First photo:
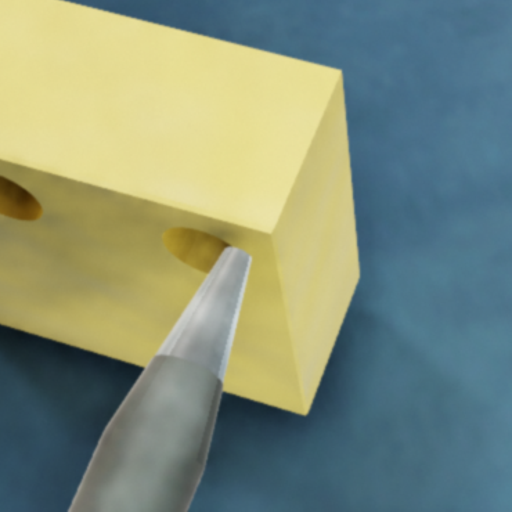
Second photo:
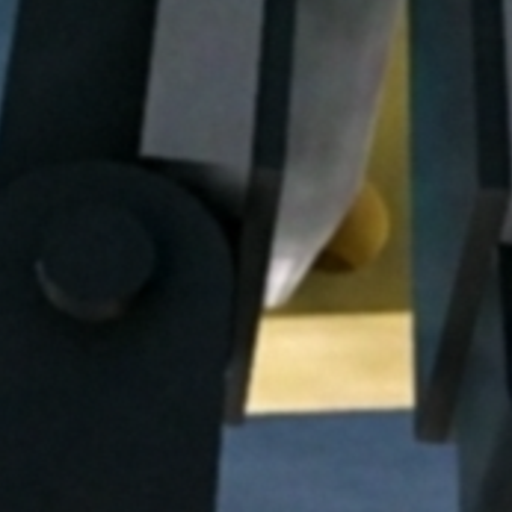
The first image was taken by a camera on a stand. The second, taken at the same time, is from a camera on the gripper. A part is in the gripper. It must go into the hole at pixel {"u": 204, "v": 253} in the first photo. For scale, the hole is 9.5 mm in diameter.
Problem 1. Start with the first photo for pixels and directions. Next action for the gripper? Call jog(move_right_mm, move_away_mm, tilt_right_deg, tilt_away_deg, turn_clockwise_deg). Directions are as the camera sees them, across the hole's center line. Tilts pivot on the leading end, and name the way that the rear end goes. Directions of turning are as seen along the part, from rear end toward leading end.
jog(-3.1, 8.4, -1, -2, 0)
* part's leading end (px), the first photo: [238, 254]
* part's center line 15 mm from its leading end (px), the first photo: [179, 392]
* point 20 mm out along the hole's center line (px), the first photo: [125, 427]
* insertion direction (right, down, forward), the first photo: [0.30, -0.79, 0.54]
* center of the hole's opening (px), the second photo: [330, 219]
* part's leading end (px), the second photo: [270, 290]
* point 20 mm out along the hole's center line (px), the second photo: [358, 107]
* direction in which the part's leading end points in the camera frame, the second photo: [-0.07, 0.59, 0.80]
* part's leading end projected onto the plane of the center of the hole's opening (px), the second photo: [268, 302]
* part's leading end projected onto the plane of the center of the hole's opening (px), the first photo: [247, 233]
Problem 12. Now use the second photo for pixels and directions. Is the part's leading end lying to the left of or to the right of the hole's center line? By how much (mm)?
3.3 mm left
